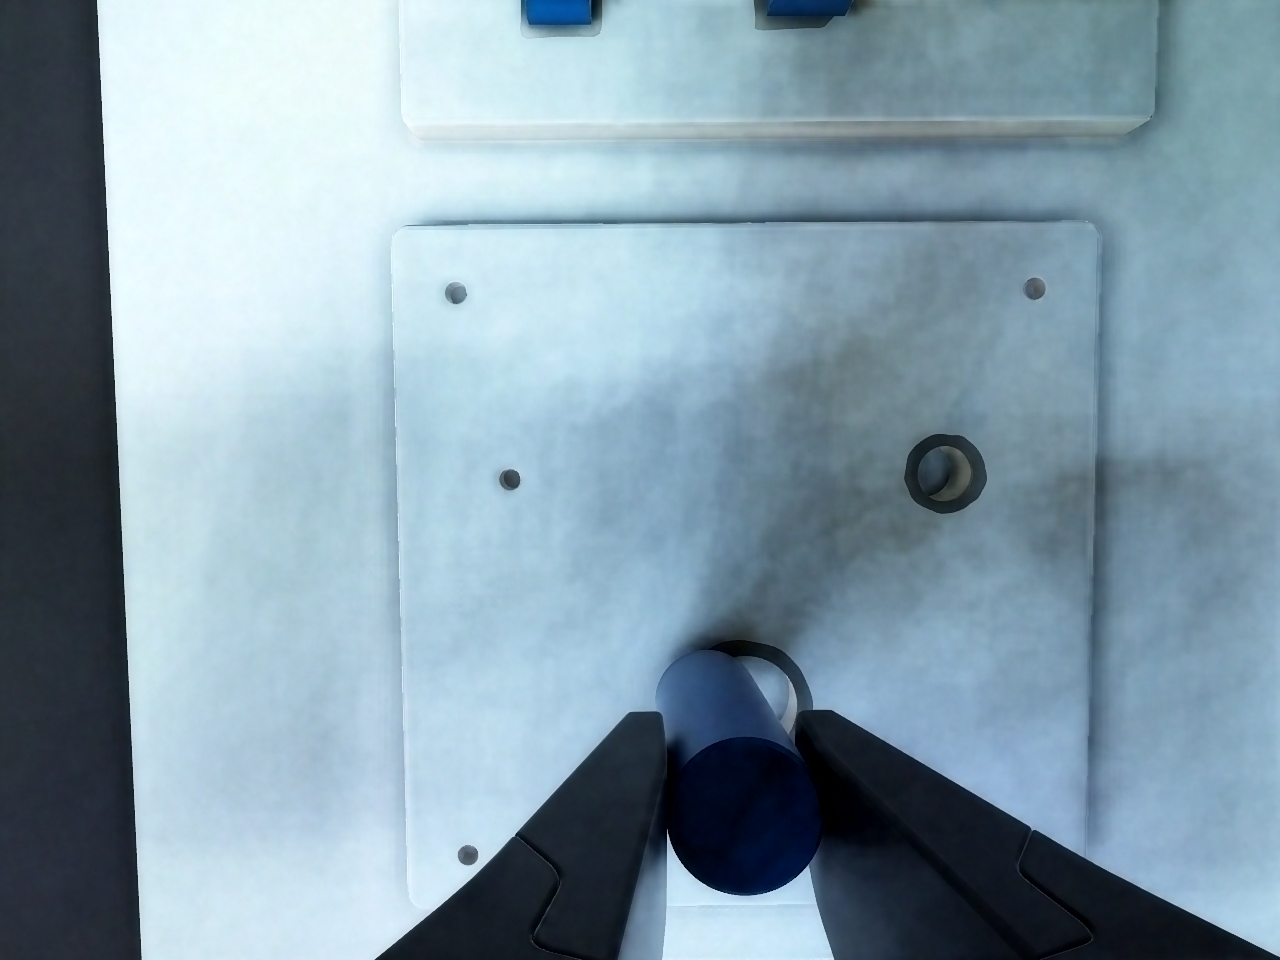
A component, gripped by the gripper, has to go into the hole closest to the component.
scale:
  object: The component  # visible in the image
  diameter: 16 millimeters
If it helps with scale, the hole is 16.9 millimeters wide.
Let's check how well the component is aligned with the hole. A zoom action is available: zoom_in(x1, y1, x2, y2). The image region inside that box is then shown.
zoom_in(430, 530, 860, 960)
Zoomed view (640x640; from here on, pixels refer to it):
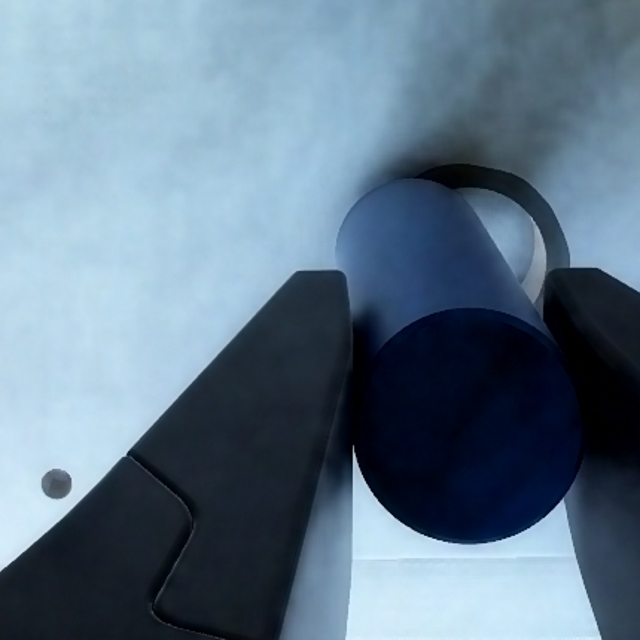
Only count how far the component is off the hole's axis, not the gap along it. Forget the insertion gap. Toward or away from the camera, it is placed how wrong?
Too much toward the camera
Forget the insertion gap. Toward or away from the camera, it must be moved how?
Away from the camera
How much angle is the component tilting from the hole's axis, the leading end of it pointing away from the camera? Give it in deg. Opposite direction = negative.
+4.0
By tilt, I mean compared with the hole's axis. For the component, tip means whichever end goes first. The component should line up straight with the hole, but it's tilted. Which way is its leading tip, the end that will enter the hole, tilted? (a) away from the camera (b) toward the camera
a
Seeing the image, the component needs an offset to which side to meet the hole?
The right
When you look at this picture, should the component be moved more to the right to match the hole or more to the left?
right
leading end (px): [411, 254]
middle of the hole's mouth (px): [468, 265]
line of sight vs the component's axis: 14.2°
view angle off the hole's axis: 19.4°
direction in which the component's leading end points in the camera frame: [-0.01, 0.01, 1.00]
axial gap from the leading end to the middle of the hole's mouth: 4.0 mm
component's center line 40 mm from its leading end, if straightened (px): [455, 422]
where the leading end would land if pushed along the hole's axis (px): [408, 242]
